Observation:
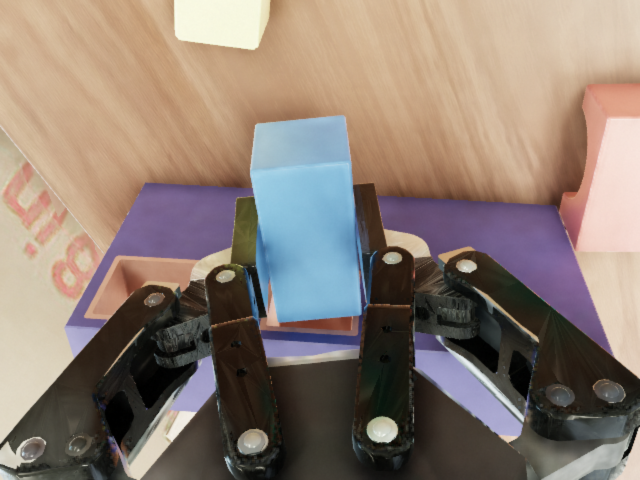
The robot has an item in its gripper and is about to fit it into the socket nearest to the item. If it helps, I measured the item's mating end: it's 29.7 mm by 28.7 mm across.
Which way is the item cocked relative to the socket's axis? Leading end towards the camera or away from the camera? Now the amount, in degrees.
0.4 degrees away
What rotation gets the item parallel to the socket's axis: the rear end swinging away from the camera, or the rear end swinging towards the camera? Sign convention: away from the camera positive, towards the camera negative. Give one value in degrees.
0.4
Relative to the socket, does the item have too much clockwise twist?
No.
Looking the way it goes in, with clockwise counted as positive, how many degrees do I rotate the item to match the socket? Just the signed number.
+6.1
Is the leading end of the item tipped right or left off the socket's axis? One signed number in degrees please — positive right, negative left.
6.2
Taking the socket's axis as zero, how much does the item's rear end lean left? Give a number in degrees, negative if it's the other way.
6.2
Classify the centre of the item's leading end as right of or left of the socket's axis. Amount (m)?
0.002 m right
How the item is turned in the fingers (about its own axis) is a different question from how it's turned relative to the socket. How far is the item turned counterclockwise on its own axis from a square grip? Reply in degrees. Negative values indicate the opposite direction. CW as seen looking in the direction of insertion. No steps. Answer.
-1.3
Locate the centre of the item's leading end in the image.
[318, 290]
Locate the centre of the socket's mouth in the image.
[312, 298]
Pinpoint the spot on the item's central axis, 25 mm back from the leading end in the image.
[311, 235]
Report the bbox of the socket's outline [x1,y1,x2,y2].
[265, 268, 354, 331]
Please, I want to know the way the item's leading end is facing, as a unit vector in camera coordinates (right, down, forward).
[0.09, 0.79, 0.61]
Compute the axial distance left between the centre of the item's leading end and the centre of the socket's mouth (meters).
0.003
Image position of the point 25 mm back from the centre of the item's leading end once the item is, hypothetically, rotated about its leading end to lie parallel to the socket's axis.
[319, 234]
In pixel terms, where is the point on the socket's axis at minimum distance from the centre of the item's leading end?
[312, 291]
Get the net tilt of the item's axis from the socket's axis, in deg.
6.2
